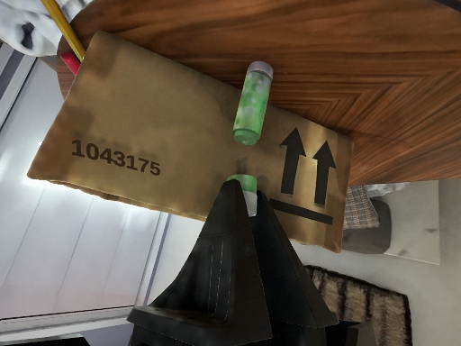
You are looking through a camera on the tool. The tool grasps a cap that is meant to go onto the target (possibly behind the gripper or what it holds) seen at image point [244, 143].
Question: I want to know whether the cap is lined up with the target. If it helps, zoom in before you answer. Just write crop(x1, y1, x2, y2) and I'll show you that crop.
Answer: crop(190, 110, 290, 210)
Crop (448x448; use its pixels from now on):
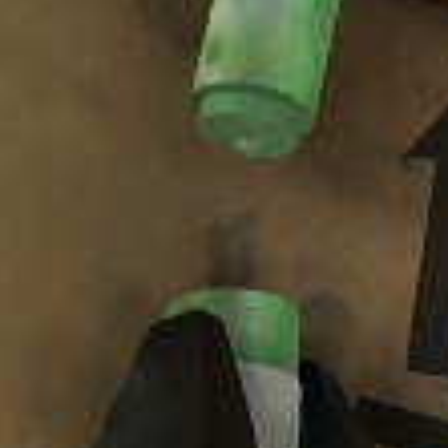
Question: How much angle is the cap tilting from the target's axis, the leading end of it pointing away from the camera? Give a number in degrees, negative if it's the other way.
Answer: 8
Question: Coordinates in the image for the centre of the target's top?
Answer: [242, 150]
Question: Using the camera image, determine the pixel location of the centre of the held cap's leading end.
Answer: [233, 313]
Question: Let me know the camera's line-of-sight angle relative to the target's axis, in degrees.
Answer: 67
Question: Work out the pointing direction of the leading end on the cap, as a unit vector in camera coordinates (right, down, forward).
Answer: [0.07, -0.92, 0.39]
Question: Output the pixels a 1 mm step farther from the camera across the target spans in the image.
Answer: 2.7
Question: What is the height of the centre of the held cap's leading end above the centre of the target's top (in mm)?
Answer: 23.8
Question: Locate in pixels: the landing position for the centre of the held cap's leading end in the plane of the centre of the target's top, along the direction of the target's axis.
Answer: [265, 159]
